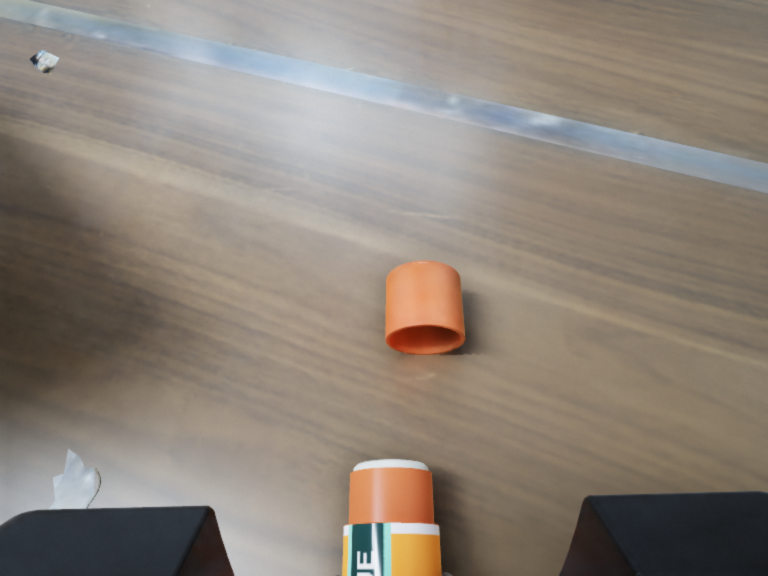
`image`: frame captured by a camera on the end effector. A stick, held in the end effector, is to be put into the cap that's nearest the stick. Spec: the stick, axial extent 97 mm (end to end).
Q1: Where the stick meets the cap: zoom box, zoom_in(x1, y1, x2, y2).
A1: zoom_in(140, 196, 520, 576)
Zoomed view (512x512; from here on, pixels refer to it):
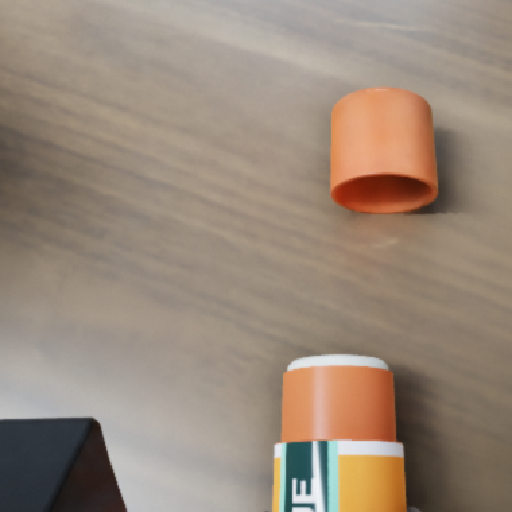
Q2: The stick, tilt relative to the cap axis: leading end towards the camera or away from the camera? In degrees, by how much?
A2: Away, 0.8°
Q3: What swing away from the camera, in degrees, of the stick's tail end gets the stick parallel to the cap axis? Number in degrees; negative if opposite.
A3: 0.8
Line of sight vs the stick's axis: 80.4°
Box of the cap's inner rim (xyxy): [335, 175, 433, 212]
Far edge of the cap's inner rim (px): (383, 212)
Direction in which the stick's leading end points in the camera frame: [0.00, -0.87, 0.49]
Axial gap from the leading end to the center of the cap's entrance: 41.0 mm
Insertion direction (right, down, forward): [0.01, -0.88, 0.48]
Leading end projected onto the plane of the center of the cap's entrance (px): (338, 195)
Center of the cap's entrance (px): (384, 195)
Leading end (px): (338, 363)
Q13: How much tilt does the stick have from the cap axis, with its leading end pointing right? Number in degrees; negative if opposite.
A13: -0.7
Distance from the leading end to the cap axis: 11.7 mm
